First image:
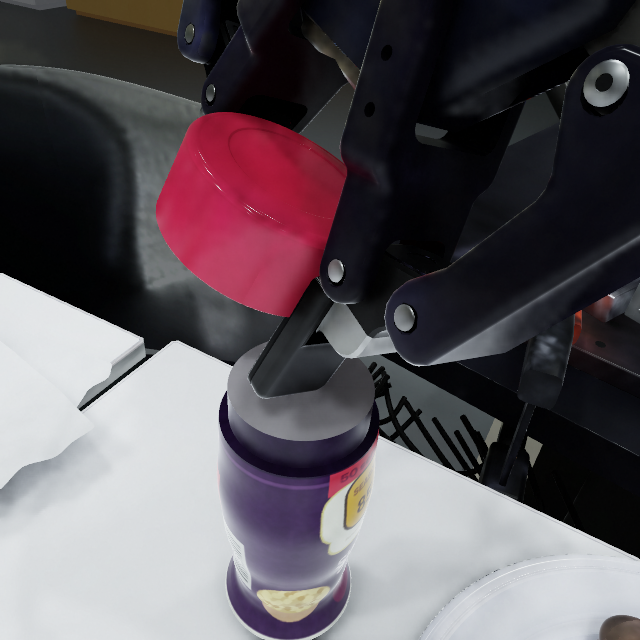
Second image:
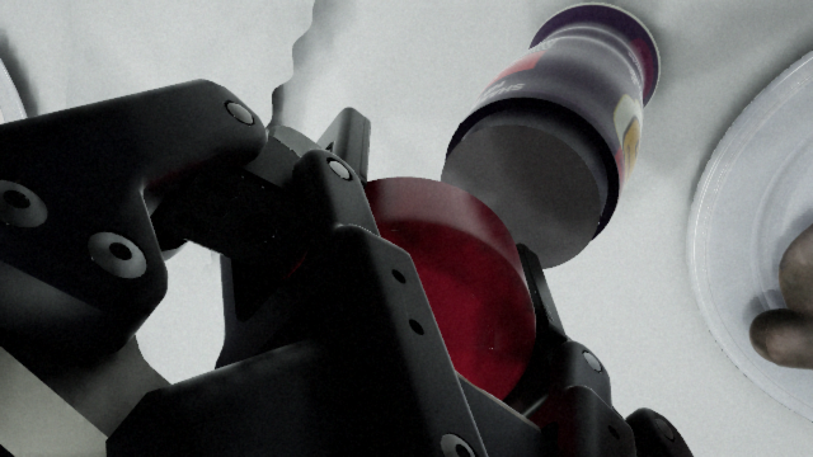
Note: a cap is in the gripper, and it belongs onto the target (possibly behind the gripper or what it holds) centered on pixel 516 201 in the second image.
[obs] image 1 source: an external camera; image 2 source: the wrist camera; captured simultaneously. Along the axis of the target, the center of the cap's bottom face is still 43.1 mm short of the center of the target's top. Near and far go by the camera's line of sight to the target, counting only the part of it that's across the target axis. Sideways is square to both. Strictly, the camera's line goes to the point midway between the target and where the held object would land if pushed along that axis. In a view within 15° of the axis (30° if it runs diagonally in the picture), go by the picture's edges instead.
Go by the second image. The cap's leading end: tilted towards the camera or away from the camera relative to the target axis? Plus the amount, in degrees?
Away, 15°
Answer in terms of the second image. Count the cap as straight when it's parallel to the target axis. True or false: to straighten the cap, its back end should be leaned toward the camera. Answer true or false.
false
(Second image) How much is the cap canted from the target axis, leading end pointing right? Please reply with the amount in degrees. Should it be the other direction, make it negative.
-19
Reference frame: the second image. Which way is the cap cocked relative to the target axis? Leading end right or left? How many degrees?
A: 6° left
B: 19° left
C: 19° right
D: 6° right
B
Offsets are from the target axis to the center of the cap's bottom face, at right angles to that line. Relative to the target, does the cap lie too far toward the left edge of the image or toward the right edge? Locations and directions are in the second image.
It lies too far toward the left edge.
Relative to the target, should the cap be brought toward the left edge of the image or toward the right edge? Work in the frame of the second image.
It should be brought toward the right edge.
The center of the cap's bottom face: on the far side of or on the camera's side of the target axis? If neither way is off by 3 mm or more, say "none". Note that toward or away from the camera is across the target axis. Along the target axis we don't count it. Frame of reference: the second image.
Far side
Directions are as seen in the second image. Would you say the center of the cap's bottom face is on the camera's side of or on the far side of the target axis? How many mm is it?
Far side, 5.8 mm
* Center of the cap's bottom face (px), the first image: (257, 243)
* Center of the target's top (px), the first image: (301, 383)
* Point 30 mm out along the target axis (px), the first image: (307, 298)
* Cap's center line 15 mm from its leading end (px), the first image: (284, 194)
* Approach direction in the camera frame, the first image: [-0.07, 0.79, 0.61]
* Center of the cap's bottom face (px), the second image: (403, 284)
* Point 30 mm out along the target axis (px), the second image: (481, 264)
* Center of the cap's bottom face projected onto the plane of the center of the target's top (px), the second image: (466, 193)
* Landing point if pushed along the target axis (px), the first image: (257, 373)
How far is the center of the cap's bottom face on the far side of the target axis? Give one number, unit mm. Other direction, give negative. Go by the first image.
3.9
